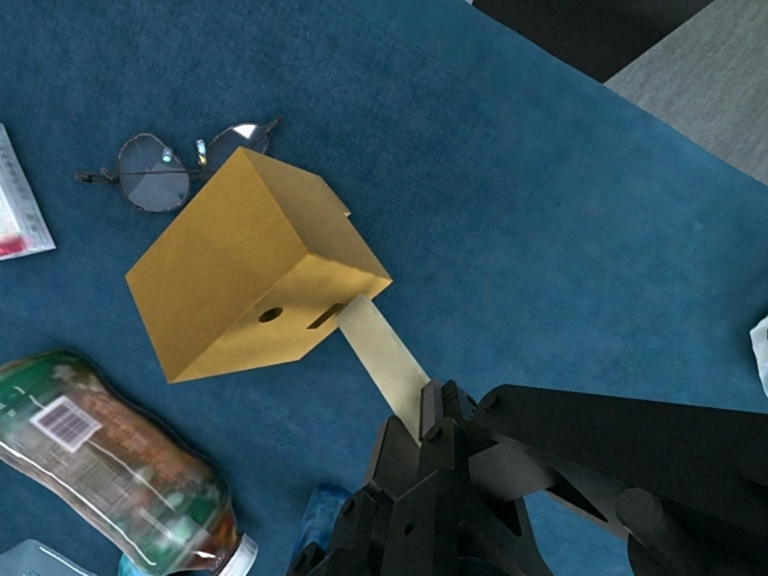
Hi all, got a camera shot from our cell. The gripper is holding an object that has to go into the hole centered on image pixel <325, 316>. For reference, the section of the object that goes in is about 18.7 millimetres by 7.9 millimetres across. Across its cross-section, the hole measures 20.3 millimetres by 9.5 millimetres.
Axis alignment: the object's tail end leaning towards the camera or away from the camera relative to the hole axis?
towards
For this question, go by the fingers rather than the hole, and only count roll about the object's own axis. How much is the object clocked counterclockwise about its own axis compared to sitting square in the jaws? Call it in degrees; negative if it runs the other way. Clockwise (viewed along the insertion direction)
-1
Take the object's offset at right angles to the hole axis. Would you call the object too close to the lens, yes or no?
No
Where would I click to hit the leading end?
(351, 307)
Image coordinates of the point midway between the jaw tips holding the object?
(425, 427)
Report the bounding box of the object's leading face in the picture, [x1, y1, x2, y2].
[333, 293, 367, 321]
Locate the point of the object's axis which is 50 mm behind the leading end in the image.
(410, 392)
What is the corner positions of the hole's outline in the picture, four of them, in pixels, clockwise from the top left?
(305, 329), (335, 302), (345, 303), (316, 328)
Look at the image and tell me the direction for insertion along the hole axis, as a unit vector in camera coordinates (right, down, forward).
[-0.55, -0.78, 0.30]
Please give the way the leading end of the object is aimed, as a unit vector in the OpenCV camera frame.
[-0.55, -0.70, 0.45]
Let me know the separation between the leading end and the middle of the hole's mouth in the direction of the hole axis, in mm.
1.5 mm
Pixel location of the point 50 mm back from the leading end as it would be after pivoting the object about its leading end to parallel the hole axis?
(409, 395)
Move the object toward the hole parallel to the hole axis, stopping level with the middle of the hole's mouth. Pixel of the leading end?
(349, 305)
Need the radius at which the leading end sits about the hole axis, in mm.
13.5 mm
